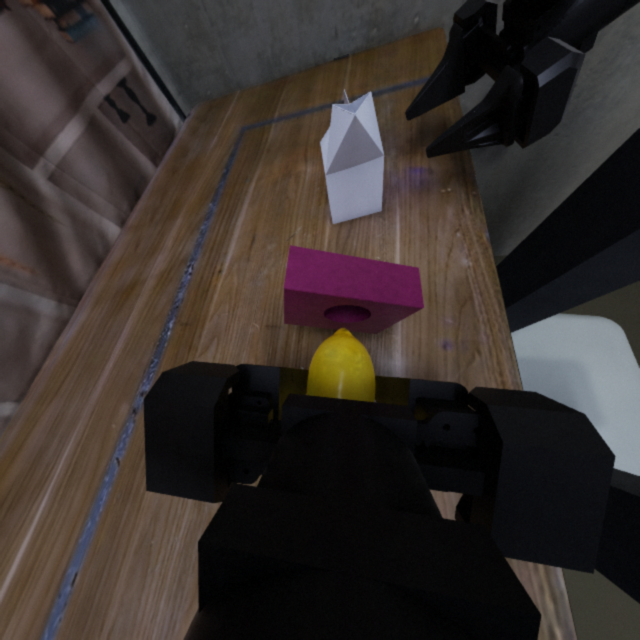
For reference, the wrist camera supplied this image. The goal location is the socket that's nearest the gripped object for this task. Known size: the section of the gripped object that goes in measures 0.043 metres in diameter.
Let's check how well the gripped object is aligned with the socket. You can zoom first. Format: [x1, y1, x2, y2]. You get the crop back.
[280, 290, 420, 430]
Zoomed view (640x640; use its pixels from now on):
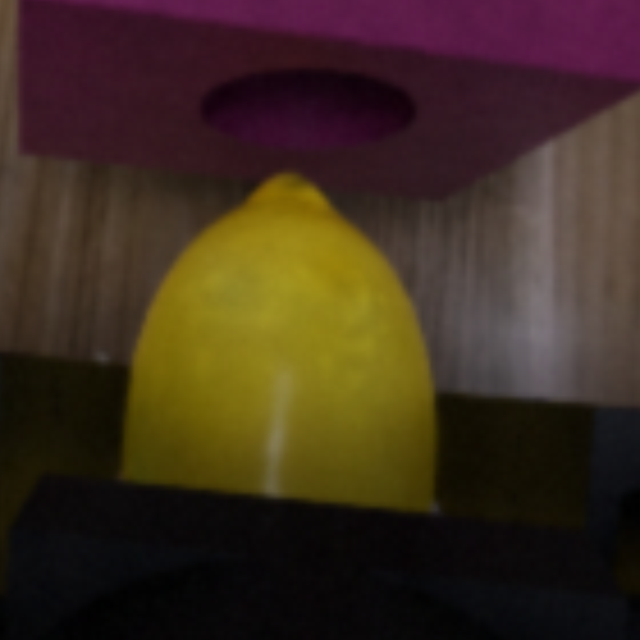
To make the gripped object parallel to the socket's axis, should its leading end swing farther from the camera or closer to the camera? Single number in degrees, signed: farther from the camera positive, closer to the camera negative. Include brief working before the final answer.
If it were straight, the gripped object would be seen about 72° from end-on
It's seen about 74° from end-on
Its tail end leans 74 - 72 = 2° farther from the camera, so its leading end points closer to the camera
Answer: 2
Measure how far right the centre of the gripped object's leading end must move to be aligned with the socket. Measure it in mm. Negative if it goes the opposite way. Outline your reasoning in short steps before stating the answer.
Leading end at (289, 172), socket at (305, 113)
Gap along the axis ≈ 11.6 mm
Pushed straight in, it lands at (290, 120)
Its miss has a component of 14.8 px left
Scale that way ≈ 4.82 px/mm
Offset = 14.8 / 4.82 = 3.1 mm
Answer: 3.1
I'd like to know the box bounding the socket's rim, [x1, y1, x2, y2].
[199, 69, 416, 149]
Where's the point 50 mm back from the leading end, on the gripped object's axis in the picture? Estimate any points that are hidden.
(277, 426)
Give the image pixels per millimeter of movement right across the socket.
4.9
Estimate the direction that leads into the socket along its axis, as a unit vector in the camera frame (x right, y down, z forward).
[0.06, -0.94, 0.34]
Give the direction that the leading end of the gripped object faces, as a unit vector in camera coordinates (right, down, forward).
[0.08, -0.95, 0.31]
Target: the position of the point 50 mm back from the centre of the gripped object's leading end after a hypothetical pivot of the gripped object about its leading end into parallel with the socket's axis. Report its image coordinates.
(283, 427)
